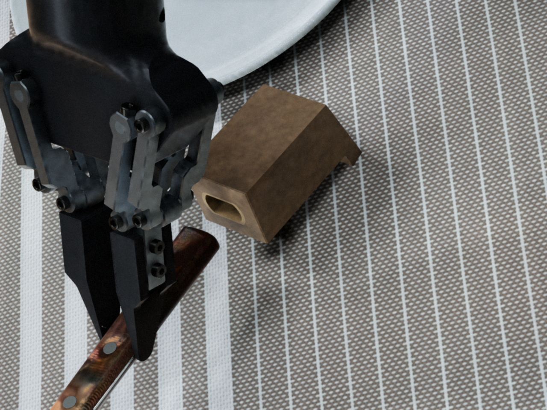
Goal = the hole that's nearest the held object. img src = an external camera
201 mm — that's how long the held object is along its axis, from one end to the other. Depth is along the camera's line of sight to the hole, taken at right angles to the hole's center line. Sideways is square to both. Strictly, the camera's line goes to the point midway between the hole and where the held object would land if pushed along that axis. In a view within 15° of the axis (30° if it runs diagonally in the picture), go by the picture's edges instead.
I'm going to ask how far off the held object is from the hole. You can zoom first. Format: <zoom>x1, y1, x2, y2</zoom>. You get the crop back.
<zoom>150, 150, 270, 270</zoom>
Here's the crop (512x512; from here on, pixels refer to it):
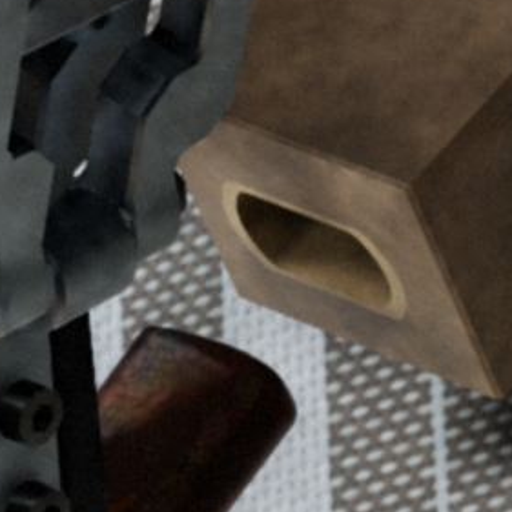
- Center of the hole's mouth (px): [313, 250]
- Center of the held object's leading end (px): [231, 358]
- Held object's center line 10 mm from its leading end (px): [173, 437]
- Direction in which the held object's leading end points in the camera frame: [0.54, -0.74, 0.41]
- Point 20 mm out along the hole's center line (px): [181, 395]
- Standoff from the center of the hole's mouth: 9.3 mm
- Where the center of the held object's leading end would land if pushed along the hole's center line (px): [292, 291]
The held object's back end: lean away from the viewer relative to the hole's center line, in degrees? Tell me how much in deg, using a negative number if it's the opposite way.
1
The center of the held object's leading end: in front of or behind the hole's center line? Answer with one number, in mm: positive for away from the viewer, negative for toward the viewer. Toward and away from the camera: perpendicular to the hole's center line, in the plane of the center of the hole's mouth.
10.5
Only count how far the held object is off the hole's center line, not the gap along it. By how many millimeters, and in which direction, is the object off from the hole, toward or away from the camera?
10.5 mm away from the camera
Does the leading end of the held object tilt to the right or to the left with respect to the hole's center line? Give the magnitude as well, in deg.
5° left
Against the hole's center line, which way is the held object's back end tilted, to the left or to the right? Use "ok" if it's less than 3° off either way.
Right
